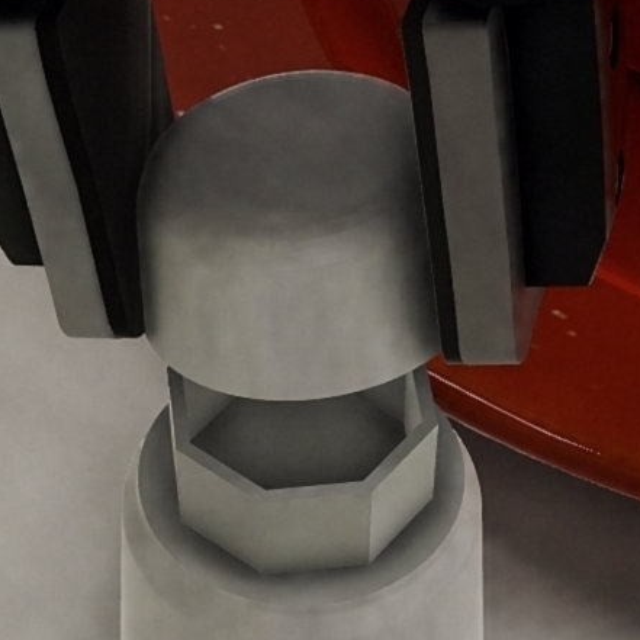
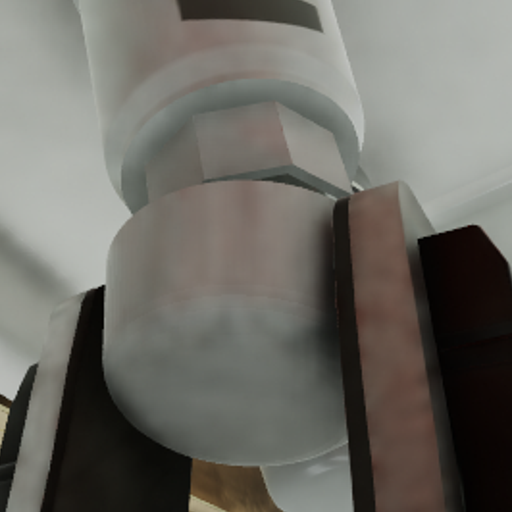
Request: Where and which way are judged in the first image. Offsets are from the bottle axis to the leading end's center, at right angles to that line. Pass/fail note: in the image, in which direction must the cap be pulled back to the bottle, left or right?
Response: Left
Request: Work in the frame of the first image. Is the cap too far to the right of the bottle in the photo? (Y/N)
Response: Y
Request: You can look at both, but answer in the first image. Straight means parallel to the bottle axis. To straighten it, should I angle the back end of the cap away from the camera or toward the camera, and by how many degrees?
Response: Toward the camera, 9 degrees
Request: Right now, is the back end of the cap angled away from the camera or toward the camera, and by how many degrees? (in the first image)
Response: Away from the camera, 9 degrees
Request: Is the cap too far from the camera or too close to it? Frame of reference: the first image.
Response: Too far from the camera, by 5 mm.
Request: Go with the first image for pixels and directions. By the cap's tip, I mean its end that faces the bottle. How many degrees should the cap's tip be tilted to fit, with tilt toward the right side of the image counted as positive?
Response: -7°
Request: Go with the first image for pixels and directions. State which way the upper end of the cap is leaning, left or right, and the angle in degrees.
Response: Left, 7 degrees
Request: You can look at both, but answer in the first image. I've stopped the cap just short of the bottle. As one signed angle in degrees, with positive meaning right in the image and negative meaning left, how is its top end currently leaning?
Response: -7°
